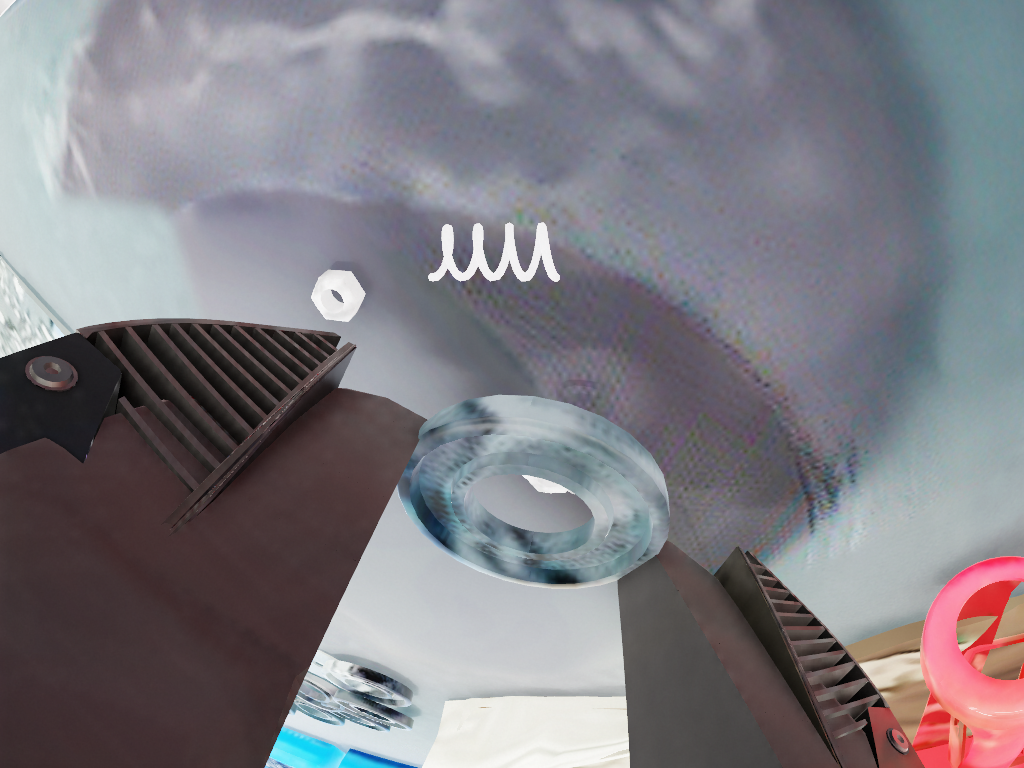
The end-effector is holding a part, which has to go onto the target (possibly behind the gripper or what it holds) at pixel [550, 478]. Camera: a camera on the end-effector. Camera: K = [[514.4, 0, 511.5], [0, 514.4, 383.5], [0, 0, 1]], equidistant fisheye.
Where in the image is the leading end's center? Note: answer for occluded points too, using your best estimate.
[534, 495]

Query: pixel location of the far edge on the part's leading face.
[520, 560]

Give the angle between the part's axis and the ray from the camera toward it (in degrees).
53°

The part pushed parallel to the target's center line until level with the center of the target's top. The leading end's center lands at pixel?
[538, 474]

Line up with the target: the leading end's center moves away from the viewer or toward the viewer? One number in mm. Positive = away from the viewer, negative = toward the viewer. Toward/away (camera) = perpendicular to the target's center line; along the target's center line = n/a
0

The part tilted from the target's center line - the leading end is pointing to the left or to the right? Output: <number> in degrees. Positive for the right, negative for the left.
1

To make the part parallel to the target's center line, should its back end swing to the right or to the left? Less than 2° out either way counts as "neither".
neither

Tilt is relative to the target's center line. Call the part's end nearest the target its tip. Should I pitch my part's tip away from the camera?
Yes.

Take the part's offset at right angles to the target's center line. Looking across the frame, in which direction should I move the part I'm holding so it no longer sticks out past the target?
To the right.

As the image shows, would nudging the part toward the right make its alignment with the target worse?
No
